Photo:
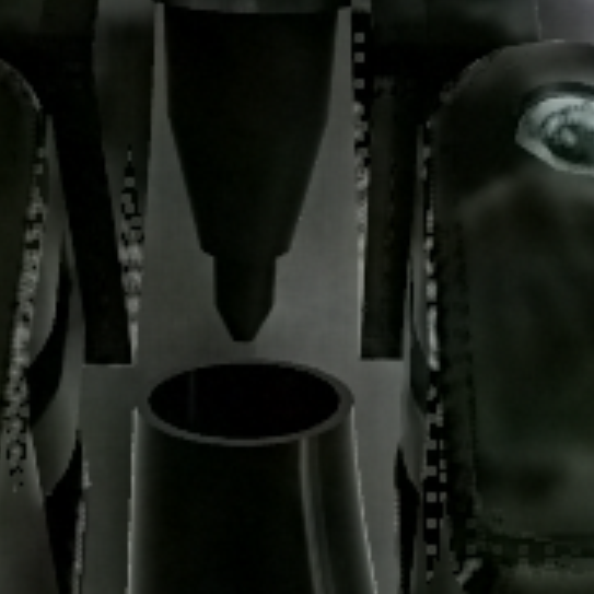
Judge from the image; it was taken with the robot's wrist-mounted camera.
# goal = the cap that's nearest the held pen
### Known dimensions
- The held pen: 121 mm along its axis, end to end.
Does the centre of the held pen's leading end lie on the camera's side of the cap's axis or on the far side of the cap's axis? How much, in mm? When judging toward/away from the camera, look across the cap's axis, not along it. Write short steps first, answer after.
Leading end at x=243, y=342, cap at x=244, y=399
Gap along the axis ≈ 7.3 mm
Pushed straight in, it lands at x=242, y=443
Its miss has a component of 43.8 px towards the camera
Scale that way ≈ 5.86 px/mm
Offset = 43.8 / 5.86 = 7.5 mm
=> 7.5 mm to the camera's side

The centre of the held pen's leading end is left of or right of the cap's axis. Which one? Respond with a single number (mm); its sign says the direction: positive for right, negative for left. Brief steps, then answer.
Leading end at x=243, y=342, cap at x=244, y=399
Gap along the axis ≈ 7.3 mm
Pushed straight in, it lands at x=242, y=443
Its miss has a component of 1.7 px left
Scale that way ≈ 14.43 px/mm
Offset = 1.7 / 14.43 = 0.1 mm
=> -0.1

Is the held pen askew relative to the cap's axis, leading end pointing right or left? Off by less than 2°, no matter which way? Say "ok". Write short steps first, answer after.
Leading end at x=243, y=342
20 mm back along its center line: x=250, y=47
If it were straight, that would be at x=244, y=45
The difference has a component of 5.4 px right
At about 15.96 px/mm, that's 5.4 / 15.96 = 0.3 mm
Its tail end leans asin(0.3 / 20) = 1° that way, so its leading end points left
=> ok

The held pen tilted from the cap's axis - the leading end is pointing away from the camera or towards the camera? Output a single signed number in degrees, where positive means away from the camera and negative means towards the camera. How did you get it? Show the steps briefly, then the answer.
If it were straight, the held pen would be seen about 69° from end-on
It's seen about 67° from end-on
Its tail end leans 69 - 67 = 2° towards the camera, so its leading end points away from the camera
=> 2
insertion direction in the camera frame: [-0.03, 0.96, 0.29]
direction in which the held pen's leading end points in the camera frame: [-0.04, 0.95, 0.31]
